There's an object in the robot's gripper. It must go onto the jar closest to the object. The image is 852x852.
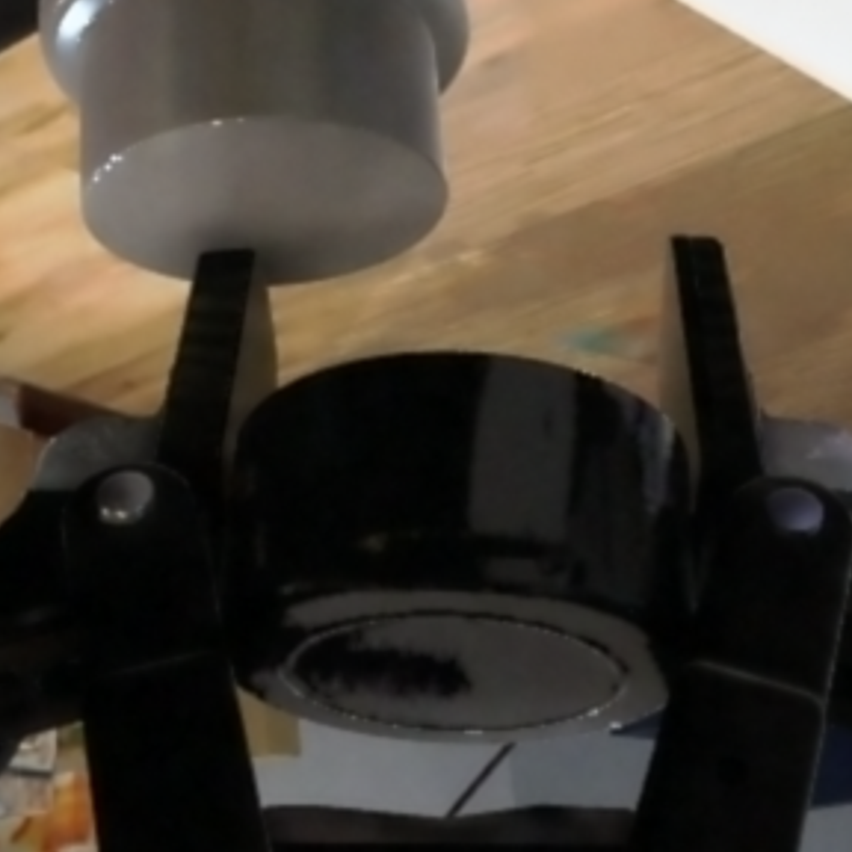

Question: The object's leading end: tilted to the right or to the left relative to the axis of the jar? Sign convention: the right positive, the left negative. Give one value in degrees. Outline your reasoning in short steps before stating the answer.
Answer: Leading end at (461, 466)
20 mm back along its center line: (453, 660)
If it were straight, that would be at (482, 668)
The difference has a component of 29.3 px to the left
At about 10.69 px/mm, that's 29.3 / 10.69 = 2.7 mm
Its tail end leans asin(2.7 / 20) = 8° that way, so its leading end points to the right
=> +8
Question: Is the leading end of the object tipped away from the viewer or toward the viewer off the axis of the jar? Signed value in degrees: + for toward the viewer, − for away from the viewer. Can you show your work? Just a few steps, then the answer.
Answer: If it were straight, the object would be seen about 73° from end-on
It's seen about 63° from end-on
Its tail end leans 73 - 63 = 10° toward the viewer, so its leading end points away from the viewer
=> -10
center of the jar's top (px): (268, 212)
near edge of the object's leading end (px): (472, 349)
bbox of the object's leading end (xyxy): [237, 348, 686, 557]
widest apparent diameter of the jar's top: 370 px
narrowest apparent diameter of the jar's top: 168 px
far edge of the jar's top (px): (282, 287)
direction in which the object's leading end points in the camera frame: [0.03, -0.84, 0.54]
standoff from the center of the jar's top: 29.8 mm
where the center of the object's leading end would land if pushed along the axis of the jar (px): (435, 200)
